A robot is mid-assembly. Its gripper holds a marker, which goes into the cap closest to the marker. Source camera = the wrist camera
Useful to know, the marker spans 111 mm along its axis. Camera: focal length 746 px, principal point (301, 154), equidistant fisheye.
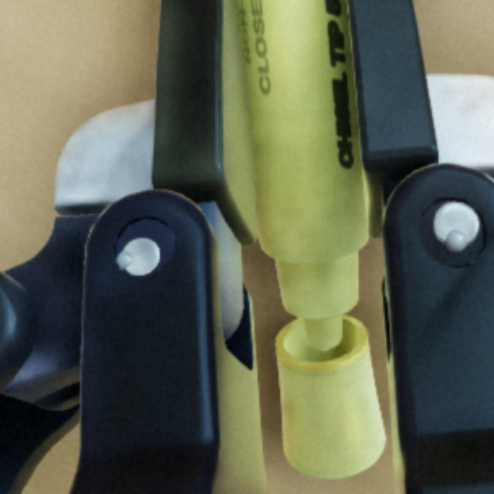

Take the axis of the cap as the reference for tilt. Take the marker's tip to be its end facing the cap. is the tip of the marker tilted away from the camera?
no
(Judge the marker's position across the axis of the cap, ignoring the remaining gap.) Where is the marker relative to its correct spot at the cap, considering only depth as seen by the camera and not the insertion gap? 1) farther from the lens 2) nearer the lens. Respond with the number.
2
